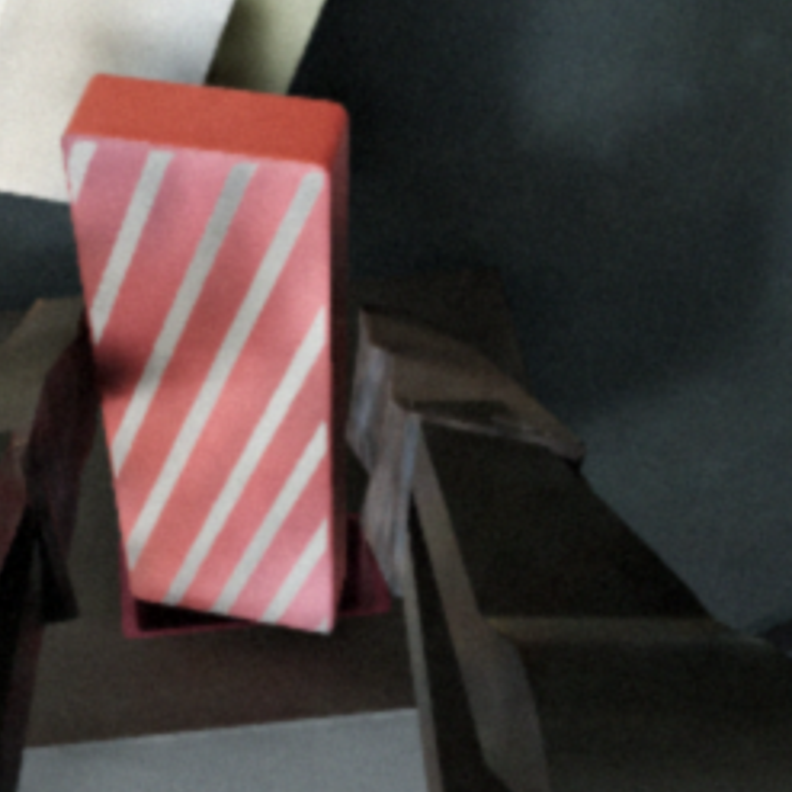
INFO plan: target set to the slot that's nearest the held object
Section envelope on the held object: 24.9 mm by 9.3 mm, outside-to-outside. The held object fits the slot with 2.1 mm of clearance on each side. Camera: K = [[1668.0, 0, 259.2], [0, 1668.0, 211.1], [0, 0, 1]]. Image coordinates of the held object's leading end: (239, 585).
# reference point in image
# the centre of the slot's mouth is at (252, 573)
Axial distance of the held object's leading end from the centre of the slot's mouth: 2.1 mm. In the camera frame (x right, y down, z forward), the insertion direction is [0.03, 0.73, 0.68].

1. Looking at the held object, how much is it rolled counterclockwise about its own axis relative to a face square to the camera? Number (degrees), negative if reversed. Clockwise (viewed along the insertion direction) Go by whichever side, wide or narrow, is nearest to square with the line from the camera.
-17
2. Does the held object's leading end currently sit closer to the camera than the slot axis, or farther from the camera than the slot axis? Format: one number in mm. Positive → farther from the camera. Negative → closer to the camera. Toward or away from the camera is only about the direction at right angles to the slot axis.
-3
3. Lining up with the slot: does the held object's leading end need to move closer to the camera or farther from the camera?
farther
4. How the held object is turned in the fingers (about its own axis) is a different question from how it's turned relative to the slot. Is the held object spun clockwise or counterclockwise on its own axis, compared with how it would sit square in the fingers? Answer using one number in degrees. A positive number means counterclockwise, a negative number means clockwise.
-13
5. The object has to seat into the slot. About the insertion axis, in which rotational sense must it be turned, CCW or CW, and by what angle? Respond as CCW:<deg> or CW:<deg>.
CCW:19
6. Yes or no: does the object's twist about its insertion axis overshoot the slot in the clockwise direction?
Yes
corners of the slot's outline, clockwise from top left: (132, 540), (361, 517), (377, 608), (136, 632)
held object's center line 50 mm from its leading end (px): (218, 306)
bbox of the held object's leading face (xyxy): [130, 536, 347, 636]
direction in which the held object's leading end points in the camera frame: [0.03, 0.72, 0.70]
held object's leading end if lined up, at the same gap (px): (251, 563)
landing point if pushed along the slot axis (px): (239, 595)
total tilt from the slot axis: 1°
